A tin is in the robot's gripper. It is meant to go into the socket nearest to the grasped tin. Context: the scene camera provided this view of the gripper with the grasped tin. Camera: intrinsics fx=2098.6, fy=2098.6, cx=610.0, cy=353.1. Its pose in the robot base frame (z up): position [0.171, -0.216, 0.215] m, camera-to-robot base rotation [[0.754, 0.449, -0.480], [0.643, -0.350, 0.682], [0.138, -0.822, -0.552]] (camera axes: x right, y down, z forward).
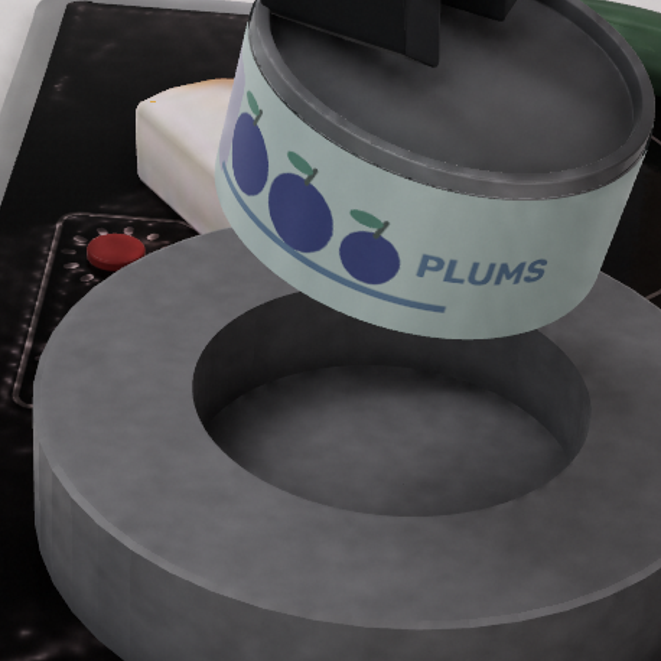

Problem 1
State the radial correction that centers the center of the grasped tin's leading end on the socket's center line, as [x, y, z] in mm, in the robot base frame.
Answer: [2.7, -2.8, 0.0]

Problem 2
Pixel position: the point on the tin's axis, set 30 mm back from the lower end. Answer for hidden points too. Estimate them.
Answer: (460, 52)

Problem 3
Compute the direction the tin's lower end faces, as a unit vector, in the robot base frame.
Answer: [-0.19, -0.03, -0.98]

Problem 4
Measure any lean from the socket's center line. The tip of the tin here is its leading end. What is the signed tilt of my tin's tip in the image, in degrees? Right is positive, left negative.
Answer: -9.3°

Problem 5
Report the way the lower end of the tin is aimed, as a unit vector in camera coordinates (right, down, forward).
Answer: [-0.30, 0.73, 0.62]

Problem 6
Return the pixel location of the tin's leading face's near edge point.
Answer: (396, 330)

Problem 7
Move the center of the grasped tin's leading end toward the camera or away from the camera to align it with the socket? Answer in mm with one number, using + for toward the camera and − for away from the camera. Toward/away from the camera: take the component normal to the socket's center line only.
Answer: 3.9

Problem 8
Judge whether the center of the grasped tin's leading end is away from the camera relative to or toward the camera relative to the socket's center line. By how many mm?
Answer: Away, 3.9 mm

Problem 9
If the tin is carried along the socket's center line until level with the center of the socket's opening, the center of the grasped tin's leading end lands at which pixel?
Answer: (395, 378)

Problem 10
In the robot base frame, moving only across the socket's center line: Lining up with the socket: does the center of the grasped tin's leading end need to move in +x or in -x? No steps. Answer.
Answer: +x

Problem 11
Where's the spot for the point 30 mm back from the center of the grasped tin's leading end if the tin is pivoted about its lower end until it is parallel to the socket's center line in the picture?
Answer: (429, 36)

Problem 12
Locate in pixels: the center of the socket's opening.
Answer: (394, 391)

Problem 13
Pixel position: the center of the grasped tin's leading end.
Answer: (412, 204)

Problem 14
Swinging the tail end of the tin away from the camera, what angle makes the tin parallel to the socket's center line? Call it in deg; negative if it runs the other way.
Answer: 6.3

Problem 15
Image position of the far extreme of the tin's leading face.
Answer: (426, 95)

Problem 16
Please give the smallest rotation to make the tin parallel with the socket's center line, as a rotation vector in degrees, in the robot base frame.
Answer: [2, -11, 0]
